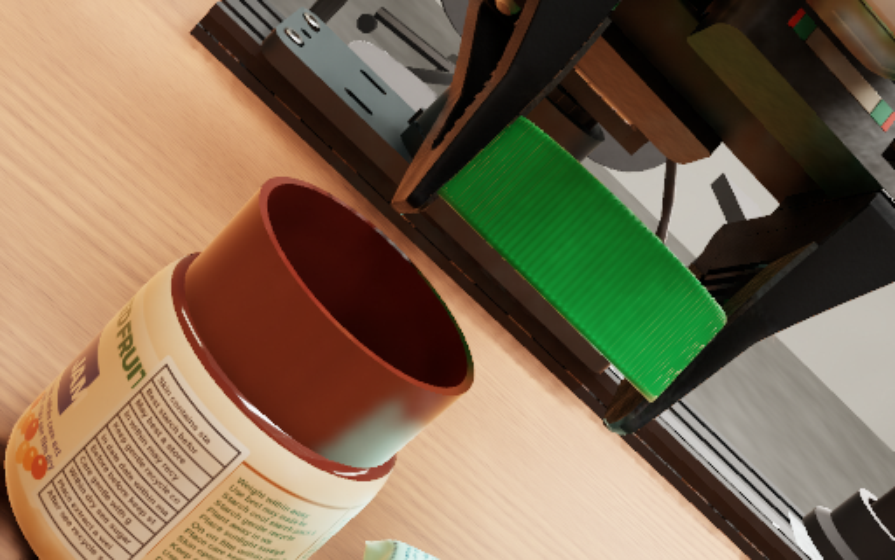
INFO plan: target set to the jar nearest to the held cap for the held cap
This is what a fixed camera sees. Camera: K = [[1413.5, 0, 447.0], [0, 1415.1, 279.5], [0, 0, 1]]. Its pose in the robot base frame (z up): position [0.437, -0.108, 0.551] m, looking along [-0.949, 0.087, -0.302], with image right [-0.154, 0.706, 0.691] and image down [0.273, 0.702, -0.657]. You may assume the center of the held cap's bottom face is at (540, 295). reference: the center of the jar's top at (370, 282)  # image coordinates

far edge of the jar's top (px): (407, 256)
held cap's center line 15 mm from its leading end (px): (588, 246)
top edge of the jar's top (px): (270, 176)
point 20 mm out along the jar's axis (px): (438, 216)
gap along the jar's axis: 15.0 mm
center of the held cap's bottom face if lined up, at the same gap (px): (421, 233)
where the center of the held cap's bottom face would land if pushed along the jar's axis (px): (493, 338)

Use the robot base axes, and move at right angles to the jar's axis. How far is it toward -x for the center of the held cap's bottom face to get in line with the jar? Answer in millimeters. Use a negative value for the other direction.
-30.8

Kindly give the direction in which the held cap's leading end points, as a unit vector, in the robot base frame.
[0.27, 0.01, -0.96]

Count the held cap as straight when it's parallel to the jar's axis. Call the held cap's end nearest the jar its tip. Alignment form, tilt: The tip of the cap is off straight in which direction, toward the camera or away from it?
The tip is off straight by 15.3° toward the camera.

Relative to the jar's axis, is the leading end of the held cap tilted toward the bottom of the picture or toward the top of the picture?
down

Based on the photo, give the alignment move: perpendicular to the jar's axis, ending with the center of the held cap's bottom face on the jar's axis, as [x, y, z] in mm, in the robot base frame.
[30.8, -29.9, 0.0]

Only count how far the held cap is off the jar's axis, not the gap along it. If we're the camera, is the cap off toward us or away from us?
away from us

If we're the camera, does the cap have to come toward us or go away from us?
toward us

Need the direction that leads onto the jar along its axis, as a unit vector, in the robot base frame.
[0.00, 0.00, -1.00]

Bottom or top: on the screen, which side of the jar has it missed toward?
bottom
